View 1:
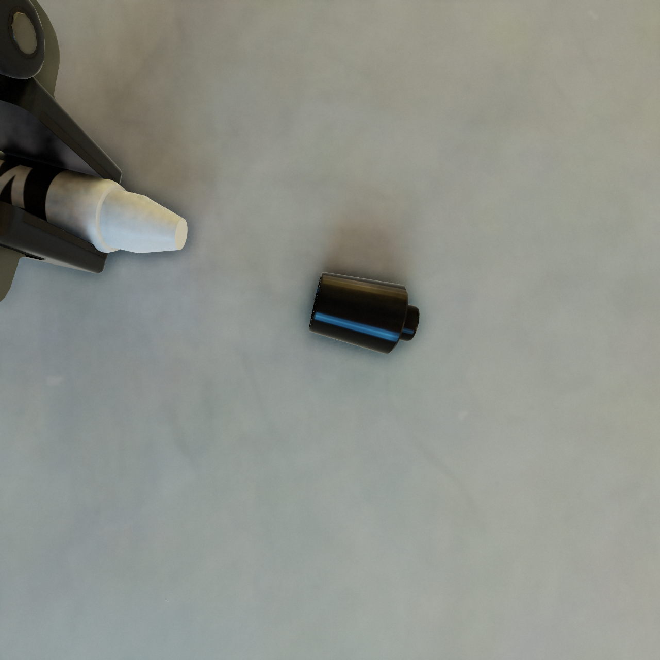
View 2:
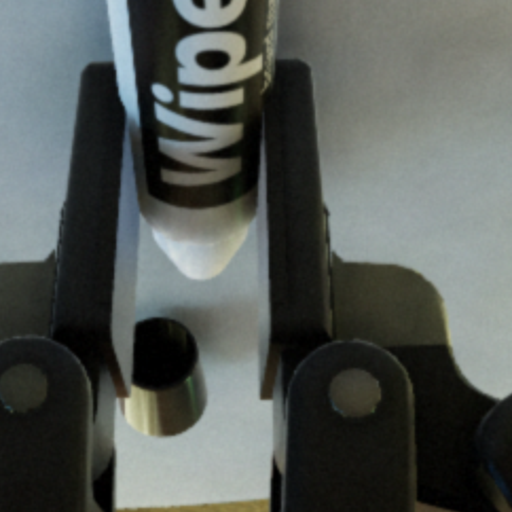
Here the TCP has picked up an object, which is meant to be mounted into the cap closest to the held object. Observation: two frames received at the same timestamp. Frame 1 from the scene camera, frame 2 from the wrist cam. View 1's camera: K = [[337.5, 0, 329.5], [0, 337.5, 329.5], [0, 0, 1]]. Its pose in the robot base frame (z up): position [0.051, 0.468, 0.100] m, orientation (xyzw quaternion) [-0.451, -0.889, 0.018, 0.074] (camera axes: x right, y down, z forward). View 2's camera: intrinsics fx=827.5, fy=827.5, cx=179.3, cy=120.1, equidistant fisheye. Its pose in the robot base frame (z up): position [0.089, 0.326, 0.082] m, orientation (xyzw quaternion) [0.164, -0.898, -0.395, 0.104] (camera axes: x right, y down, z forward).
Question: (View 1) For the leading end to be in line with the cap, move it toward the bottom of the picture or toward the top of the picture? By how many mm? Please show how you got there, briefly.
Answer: Leading end at (181, 234), cap at (315, 301)
Gap along the axis ≈ 37.5 mm
Pushed straight in, it lands at (322, 268)
Its miss has a component of 34.0 px toward the top of the picture
Scale that way ≈ 3.73 px/mm
Offset = 34.0 / 3.73 = 9.1 mm
Final answer: 9.1 mm down

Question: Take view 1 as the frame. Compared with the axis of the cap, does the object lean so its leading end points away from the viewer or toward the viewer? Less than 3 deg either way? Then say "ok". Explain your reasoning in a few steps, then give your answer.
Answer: Leading end at (181, 234)
30 mm back along its center line: (59, 205)
If it were straight, that would be at (60, 205)
The difference has a component of 0.7 px toward the viewer
At about 3.06 px/mm, that's 0.7 / 3.06 = 0.2 mm
Its rear end leans asin(0.2 / 30) = 0° that way
Final answer: ok
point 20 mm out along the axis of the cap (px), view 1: (241, 284)
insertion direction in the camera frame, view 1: [0.97, 0.22, 0.09]
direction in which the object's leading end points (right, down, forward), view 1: [0.97, 0.21, 0.10]
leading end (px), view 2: (201, 258)
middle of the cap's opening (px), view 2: (157, 352)
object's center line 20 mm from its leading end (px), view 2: (199, 181)
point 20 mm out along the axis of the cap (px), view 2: (151, 303)
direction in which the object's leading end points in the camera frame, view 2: [0.04, 0.66, 0.75]
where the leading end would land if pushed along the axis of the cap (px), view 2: (203, 359)
